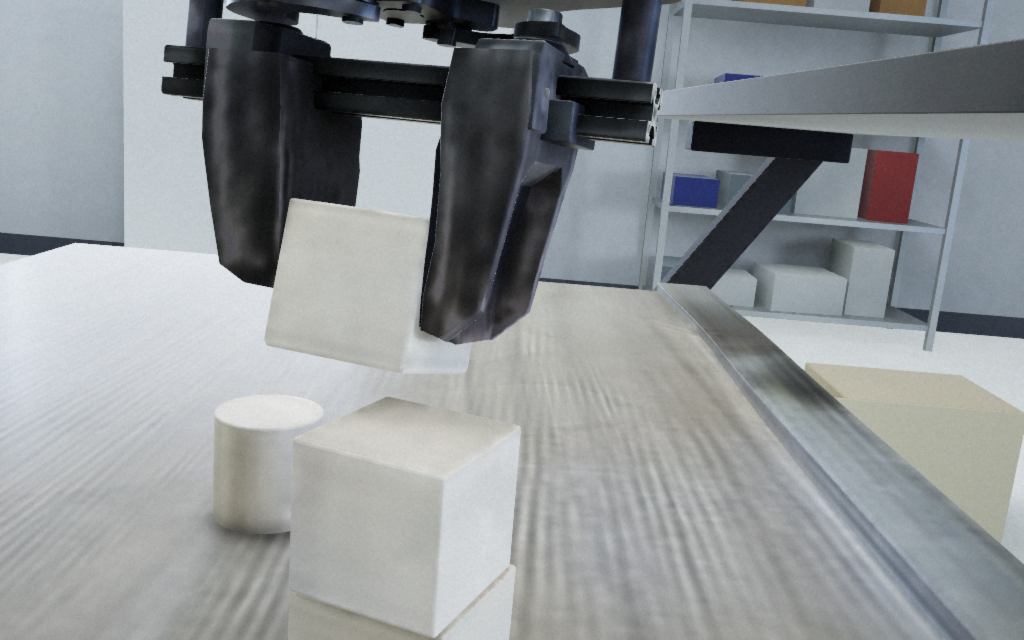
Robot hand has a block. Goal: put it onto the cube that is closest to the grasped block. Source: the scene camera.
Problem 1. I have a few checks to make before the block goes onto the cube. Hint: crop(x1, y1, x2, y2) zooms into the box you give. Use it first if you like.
crop(90, 60, 670, 640)
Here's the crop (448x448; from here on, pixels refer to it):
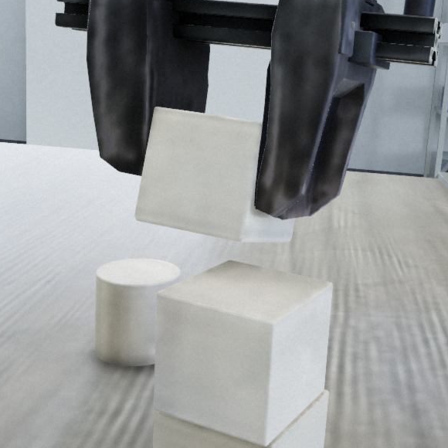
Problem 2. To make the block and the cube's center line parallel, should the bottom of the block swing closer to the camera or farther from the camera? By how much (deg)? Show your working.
If it were straight, the block would be seen about 75° from end-on
It's seen about 86° from end-on
Its top leans 86 - 75 = 11° farther from the camera, so its bottom points closer to the camera
Final answer: Farther, 11°
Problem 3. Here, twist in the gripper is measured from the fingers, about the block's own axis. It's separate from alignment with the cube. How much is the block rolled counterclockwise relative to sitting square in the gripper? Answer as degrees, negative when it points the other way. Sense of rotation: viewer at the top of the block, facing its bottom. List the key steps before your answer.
Across its bottom, its midline runs from (166, 221) to (269, 243)
Square in the fingers, that would run from (166, 221) to (268, 243)
So it's rolled about 1° counterclockwise
Final answer: +1
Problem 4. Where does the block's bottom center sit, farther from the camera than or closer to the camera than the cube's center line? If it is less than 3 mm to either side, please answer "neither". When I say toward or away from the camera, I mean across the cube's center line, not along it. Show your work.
Bottom at (216, 232), cube at (249, 286)
Gap along the axis ≈ 7.1 mm
Pushed straight on, it lands at (214, 259)
Its miss has a component of 25.1 px farther from the camera
Scale that way ≈ 1.31 px/mm
Offset = 25.1 / 1.31 = 19.2 mm
Final answer: Farther
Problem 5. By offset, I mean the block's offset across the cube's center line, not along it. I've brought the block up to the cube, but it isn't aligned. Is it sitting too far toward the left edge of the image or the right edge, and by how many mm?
The left edge, 8.5 mm
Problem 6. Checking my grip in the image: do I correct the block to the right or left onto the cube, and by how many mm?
Right, 8.5 mm
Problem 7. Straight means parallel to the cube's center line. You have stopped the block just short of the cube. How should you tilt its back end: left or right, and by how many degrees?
Left, 7°
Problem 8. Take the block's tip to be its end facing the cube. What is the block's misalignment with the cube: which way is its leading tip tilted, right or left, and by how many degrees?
Left, 7 degrees
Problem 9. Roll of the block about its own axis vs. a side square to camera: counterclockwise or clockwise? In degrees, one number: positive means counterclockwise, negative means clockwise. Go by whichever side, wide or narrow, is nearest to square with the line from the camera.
-27
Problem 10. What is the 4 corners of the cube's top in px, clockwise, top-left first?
(154, 291), (228, 258), (335, 281), (274, 321)
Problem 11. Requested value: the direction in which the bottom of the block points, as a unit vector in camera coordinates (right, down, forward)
[-0.18, 0.98, 0.00]
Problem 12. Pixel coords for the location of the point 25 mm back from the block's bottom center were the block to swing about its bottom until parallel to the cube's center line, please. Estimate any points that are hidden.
(221, 132)
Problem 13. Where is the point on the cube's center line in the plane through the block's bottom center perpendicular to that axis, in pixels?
(251, 256)
